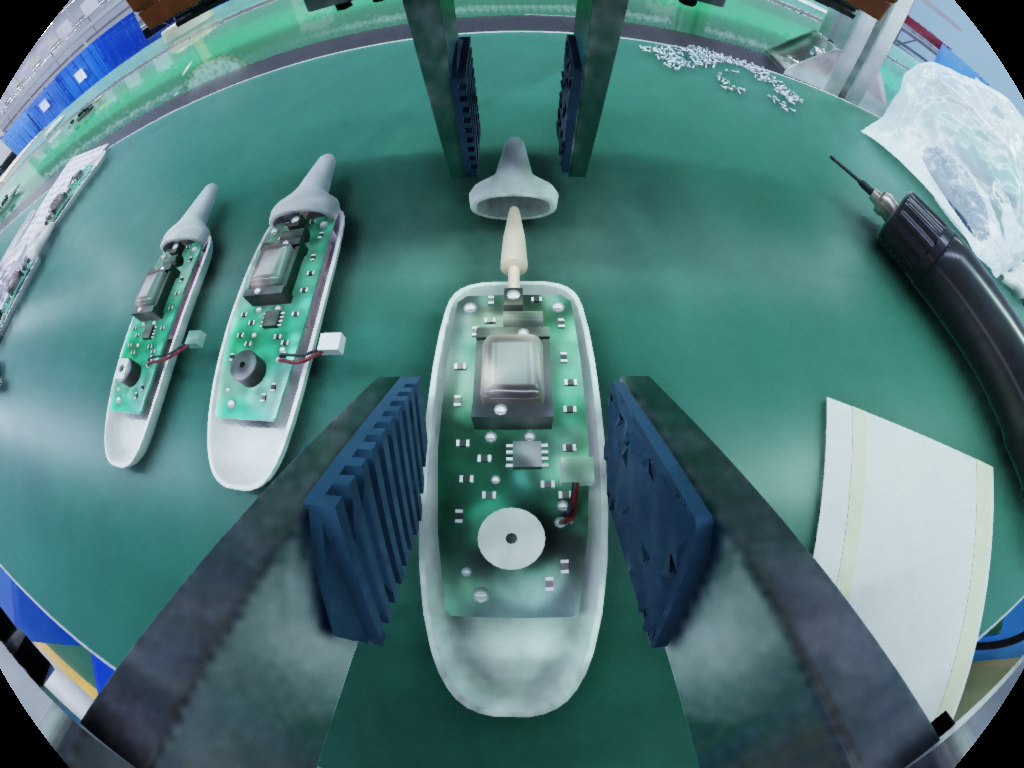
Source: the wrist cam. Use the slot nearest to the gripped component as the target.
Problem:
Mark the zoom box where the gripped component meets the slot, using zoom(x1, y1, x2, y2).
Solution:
zoom(450, 150, 600, 300)
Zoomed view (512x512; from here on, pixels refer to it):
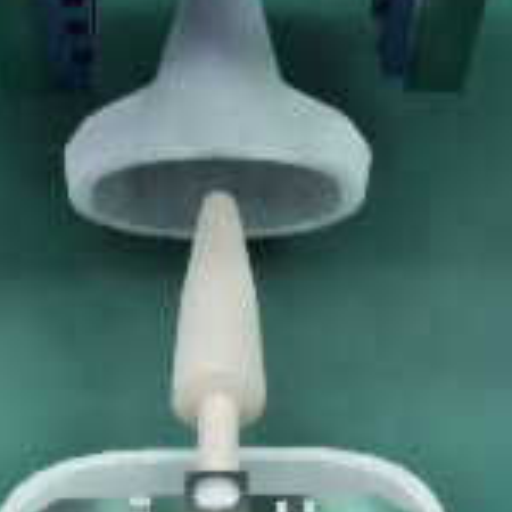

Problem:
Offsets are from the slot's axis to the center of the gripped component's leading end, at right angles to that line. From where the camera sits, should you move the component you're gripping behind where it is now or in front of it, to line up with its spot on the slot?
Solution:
Behind

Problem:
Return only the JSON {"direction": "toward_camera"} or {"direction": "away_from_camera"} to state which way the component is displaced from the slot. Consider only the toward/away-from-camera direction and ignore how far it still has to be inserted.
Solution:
{"direction": "toward_camera"}

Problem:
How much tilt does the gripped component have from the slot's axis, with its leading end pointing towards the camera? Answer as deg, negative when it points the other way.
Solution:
-8

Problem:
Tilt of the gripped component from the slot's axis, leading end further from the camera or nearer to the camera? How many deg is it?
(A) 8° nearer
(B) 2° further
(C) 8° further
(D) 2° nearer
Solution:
C

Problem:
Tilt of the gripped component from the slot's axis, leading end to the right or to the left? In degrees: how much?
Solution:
0°

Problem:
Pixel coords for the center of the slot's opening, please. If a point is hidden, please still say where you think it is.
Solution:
[216, 194]

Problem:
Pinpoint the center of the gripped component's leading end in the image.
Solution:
[219, 203]

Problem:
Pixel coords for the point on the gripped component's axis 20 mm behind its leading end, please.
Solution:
[218, 360]

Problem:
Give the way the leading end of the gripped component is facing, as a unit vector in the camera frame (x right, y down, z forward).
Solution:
[0.01, -0.88, 0.48]

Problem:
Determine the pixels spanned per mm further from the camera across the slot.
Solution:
7.9

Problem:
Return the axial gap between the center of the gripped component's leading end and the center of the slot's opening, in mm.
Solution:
3.5

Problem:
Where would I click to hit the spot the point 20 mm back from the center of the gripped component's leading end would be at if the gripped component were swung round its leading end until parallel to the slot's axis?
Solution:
[216, 386]

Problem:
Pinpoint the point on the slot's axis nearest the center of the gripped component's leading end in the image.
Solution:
[215, 222]

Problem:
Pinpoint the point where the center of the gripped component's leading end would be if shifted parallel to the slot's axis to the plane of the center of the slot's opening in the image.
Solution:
[219, 176]
